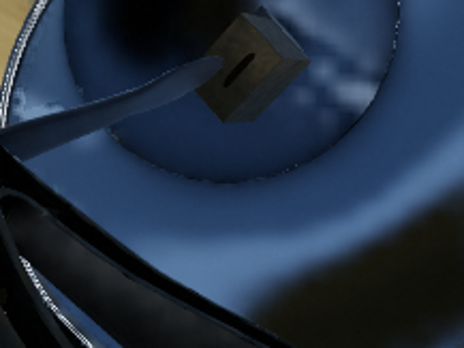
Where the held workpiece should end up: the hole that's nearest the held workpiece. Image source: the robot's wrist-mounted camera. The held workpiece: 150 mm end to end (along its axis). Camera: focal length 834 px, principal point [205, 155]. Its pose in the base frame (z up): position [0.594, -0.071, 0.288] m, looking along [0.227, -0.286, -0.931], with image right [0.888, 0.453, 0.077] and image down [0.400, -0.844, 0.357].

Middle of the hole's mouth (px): [238, 69]
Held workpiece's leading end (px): [216, 69]
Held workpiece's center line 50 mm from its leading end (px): [148, 93]
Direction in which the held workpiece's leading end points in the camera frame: [0.33, -0.21, 0.92]
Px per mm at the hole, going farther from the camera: 2.9
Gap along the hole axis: 18.8 mm
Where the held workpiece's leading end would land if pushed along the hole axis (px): [243, 71]

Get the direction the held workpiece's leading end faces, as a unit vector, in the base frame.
[0.42, 0.06, -0.91]

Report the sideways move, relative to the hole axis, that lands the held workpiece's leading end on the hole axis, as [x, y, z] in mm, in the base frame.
[-1.4, -0.4, -1.0]

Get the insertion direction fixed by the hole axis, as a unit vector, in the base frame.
[0.58, 0.00, -0.82]

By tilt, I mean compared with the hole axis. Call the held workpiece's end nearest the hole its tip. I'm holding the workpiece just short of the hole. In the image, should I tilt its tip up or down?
Down

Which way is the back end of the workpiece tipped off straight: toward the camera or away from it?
The back end is tipped toward the camera.

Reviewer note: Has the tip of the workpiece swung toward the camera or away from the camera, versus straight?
The tip has swung 8° away from the camera.
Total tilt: 11°
